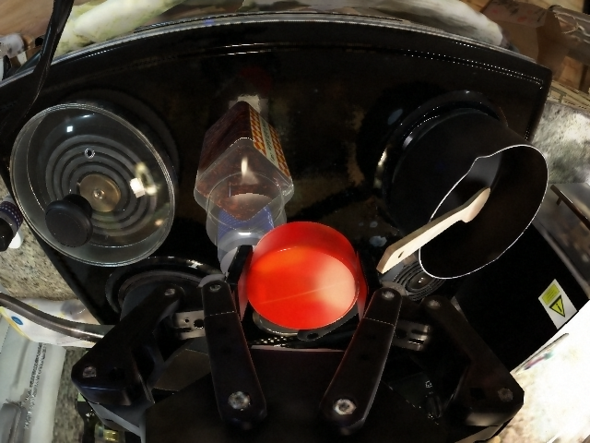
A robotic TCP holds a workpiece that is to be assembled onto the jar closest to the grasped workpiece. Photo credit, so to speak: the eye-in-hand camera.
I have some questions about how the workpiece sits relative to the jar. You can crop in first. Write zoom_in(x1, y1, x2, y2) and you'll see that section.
zoom_in(160, 130, 440, 410)
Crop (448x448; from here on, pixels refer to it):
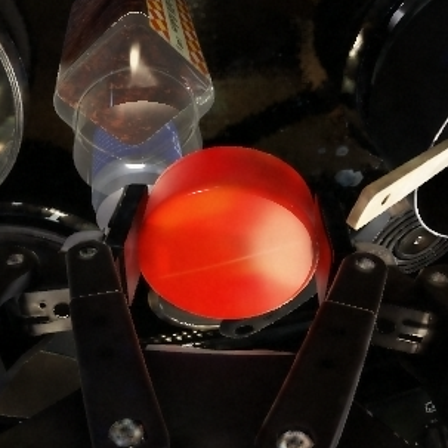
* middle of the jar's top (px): (138, 155)
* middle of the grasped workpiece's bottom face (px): (230, 217)
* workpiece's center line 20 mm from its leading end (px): (228, 256)
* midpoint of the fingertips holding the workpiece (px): (230, 209)
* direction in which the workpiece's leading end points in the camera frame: [0.06, -0.47, 0.88]
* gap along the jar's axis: 36.6 mm
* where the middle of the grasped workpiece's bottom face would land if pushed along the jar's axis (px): (211, 147)

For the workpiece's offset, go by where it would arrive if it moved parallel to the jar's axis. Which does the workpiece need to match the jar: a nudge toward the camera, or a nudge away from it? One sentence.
It needs a nudge toward the camera.

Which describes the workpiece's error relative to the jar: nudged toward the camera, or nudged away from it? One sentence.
It's nudged away from the camera.

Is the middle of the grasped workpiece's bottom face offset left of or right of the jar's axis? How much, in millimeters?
right, 28.4 mm

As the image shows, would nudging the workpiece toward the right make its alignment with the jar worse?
Yes

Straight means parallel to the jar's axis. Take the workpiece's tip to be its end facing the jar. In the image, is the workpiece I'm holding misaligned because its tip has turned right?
Yes

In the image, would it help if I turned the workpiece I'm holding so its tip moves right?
No

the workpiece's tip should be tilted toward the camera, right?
yes

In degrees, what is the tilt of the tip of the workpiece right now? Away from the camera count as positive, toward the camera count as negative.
+14°
